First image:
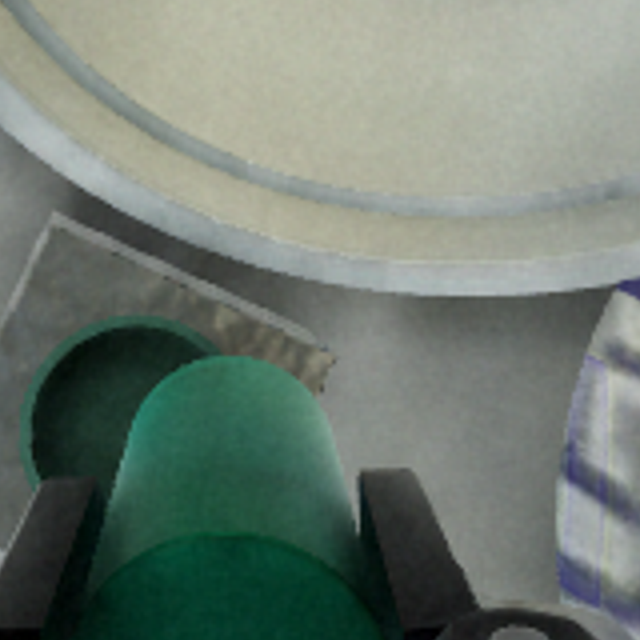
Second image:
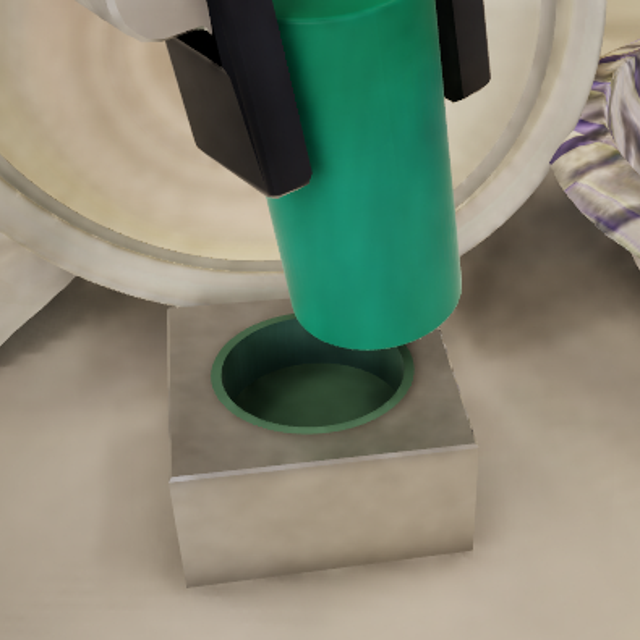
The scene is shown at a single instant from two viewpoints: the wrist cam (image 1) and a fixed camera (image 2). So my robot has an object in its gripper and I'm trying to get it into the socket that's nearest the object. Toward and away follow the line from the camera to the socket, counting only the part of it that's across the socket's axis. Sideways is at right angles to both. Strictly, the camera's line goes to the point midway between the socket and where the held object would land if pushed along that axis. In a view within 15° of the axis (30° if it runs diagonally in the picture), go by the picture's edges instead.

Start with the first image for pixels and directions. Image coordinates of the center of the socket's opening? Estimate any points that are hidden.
[134, 430]

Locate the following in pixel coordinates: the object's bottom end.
[231, 457]

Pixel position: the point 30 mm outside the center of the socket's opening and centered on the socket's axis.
[153, 498]

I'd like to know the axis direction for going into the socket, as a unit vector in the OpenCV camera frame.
[-0.12, 0.02, 0.99]

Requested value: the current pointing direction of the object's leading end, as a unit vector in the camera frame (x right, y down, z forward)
[0.05, -0.03, 1.00]

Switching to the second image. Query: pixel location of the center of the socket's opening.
[313, 368]

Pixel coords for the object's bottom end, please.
[377, 292]

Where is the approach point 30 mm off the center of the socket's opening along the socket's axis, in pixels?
[304, 218]

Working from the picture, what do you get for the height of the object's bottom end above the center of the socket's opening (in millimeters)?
11.8

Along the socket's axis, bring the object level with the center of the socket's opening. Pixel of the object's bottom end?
[378, 346]

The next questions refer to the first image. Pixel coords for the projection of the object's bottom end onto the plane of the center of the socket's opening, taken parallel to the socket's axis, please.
[218, 433]

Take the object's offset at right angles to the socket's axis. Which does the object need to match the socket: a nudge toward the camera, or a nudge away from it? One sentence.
It needs a nudge toward the camera.

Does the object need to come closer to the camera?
Yes.

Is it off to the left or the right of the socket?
right

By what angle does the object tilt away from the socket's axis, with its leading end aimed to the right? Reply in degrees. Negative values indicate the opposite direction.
10

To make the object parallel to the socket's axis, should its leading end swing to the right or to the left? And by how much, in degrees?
10 degrees left

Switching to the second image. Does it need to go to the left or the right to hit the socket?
left

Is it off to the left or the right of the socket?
right
